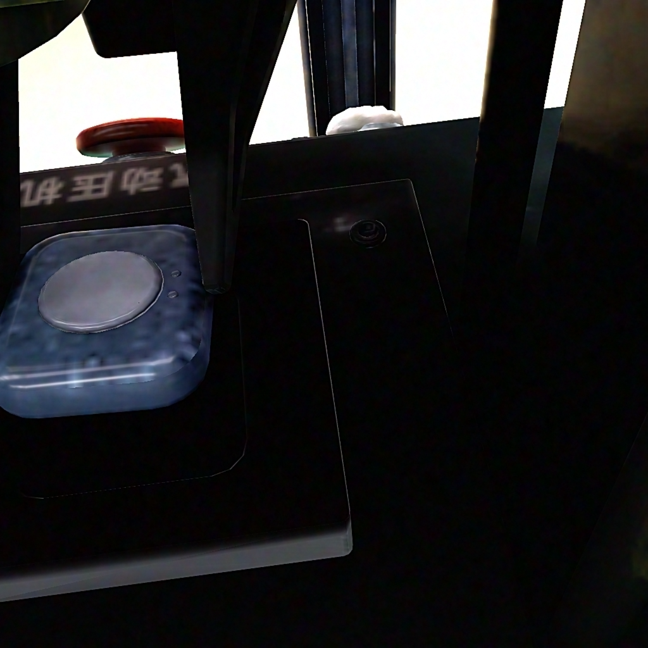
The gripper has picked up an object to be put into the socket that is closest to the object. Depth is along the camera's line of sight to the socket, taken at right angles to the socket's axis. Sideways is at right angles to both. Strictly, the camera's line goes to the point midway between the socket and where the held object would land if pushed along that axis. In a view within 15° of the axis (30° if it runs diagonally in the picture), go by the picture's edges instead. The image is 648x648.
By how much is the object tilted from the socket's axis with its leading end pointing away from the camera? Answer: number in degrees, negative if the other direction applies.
-8

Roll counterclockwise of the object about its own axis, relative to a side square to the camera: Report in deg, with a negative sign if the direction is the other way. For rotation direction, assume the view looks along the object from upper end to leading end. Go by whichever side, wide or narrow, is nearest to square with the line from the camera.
-20

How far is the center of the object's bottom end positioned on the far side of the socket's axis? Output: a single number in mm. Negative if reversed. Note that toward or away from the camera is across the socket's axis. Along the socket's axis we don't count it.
2.3

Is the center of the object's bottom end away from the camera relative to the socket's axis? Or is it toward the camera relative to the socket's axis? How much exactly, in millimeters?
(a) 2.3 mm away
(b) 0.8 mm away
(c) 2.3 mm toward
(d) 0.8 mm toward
a

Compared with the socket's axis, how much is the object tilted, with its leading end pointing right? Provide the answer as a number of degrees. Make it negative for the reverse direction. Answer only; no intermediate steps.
-4

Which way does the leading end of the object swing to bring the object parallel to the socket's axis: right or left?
Right

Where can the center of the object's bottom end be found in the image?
(114, 330)

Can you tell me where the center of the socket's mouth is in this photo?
(129, 371)

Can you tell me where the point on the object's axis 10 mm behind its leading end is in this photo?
(101, 291)

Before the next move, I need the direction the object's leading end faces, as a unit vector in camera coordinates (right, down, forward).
[0.07, 0.73, 0.68]

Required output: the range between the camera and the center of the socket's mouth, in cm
16.9 cm

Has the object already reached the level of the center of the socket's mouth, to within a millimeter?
No

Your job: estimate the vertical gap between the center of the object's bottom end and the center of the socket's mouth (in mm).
10.5 mm

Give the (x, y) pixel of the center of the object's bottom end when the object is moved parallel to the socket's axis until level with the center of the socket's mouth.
(127, 362)

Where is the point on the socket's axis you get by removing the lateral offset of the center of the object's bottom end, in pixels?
(115, 340)
